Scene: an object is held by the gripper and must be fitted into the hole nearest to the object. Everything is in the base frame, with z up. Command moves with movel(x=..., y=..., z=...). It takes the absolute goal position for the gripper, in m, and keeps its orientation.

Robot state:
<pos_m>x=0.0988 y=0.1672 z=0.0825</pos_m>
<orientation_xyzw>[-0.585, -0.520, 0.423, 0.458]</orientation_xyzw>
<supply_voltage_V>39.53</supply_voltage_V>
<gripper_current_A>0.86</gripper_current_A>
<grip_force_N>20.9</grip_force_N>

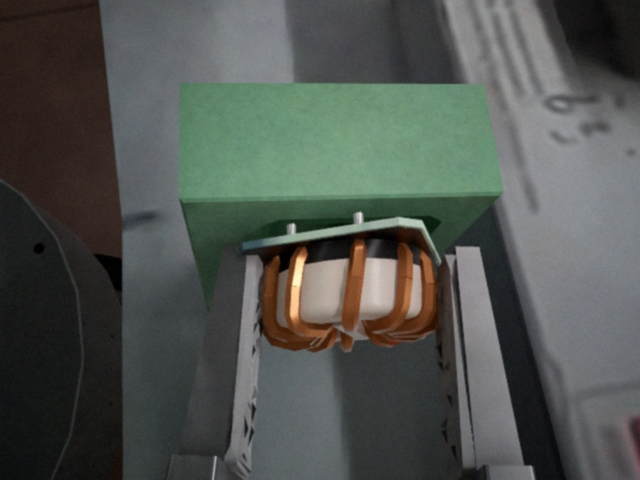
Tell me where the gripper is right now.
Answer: x=0.0988 y=0.1672 z=0.0825

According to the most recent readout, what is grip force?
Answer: 20.9 N
